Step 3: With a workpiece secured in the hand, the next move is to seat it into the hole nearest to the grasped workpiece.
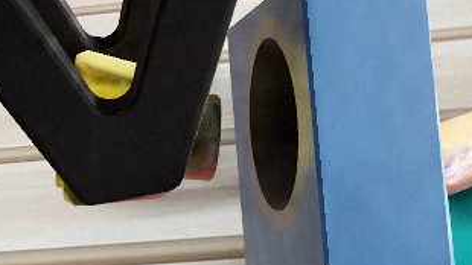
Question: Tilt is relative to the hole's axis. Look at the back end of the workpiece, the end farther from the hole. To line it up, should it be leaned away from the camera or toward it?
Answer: Toward it

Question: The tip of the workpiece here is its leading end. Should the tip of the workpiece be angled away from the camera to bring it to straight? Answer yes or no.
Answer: yes

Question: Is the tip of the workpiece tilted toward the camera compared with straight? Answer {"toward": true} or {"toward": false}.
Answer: {"toward": true}

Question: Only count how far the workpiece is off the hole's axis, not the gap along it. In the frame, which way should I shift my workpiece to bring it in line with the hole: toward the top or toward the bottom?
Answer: top

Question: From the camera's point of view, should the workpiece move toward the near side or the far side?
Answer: Toward the near side.

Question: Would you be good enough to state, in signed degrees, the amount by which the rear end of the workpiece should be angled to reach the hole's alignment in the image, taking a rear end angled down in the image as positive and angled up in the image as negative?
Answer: +7°
